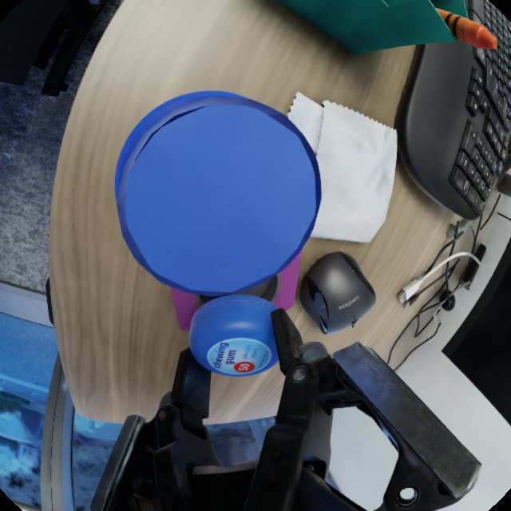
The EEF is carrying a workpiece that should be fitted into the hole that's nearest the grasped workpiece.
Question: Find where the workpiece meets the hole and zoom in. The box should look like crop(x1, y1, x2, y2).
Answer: crop(100, 230, 280, 410)
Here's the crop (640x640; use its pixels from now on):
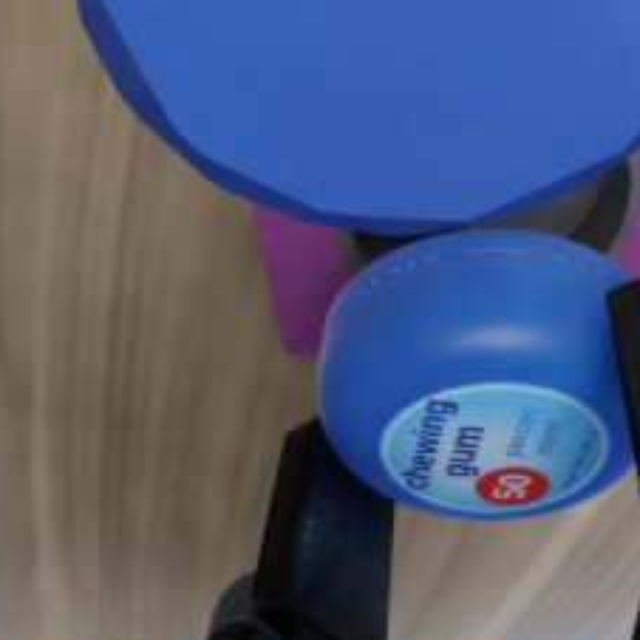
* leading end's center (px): (492, 352)
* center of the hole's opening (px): (496, 218)
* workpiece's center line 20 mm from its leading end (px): (495, 450)
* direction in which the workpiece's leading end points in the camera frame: [-0.08, -0.49, 0.87]
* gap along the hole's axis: 35 mm
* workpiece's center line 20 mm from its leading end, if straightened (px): (531, 445)
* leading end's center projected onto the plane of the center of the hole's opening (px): (440, 226)
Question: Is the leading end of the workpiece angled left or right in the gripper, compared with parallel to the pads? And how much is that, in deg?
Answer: right, 1°
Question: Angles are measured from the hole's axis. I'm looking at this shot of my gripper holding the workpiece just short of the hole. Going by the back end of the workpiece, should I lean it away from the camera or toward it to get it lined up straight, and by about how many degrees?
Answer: Away from the camera, 5°
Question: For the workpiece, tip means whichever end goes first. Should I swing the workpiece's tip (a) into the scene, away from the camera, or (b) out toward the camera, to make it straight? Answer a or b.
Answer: b
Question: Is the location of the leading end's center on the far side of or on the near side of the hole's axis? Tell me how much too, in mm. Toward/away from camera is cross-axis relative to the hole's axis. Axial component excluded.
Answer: near side, 4 mm
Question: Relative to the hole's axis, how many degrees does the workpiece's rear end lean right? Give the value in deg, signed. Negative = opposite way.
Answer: -15
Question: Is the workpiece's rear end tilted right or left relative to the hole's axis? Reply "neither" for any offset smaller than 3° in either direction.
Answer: left
